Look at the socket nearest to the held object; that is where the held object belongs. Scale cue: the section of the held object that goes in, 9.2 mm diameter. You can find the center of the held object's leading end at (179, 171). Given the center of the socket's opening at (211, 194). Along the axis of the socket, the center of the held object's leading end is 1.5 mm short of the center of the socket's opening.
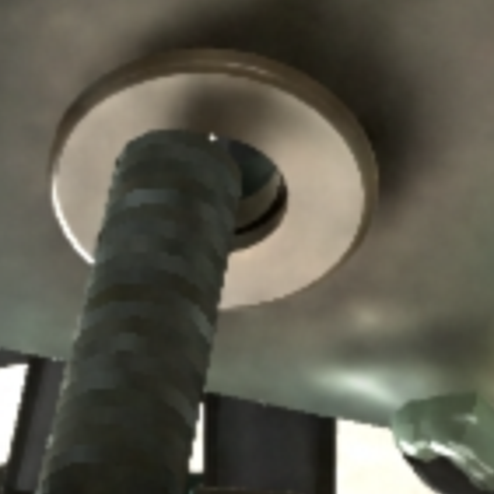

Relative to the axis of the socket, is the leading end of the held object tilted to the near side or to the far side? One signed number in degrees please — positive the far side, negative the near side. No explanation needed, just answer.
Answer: -1.3

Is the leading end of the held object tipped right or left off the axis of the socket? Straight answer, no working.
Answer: Right

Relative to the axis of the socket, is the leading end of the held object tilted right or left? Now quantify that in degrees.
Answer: Right, 2.8 degrees

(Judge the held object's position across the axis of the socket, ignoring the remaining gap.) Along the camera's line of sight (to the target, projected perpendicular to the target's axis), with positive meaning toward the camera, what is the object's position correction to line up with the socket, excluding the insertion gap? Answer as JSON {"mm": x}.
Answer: {"mm": -3.1}

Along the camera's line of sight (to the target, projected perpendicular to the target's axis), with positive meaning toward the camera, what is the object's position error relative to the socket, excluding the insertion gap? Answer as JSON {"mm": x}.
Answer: {"mm": 3.1}

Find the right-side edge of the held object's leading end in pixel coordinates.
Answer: (243, 181)

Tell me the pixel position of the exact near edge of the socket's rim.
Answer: (219, 134)

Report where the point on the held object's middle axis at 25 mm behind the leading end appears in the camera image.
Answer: (125, 426)

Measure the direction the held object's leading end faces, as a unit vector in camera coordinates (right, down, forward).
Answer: [0.07, -0.61, 0.79]

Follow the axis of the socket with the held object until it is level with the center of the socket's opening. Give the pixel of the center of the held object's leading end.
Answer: (181, 157)

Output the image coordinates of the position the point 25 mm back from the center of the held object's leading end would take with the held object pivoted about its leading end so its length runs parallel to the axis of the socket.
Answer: (145, 422)
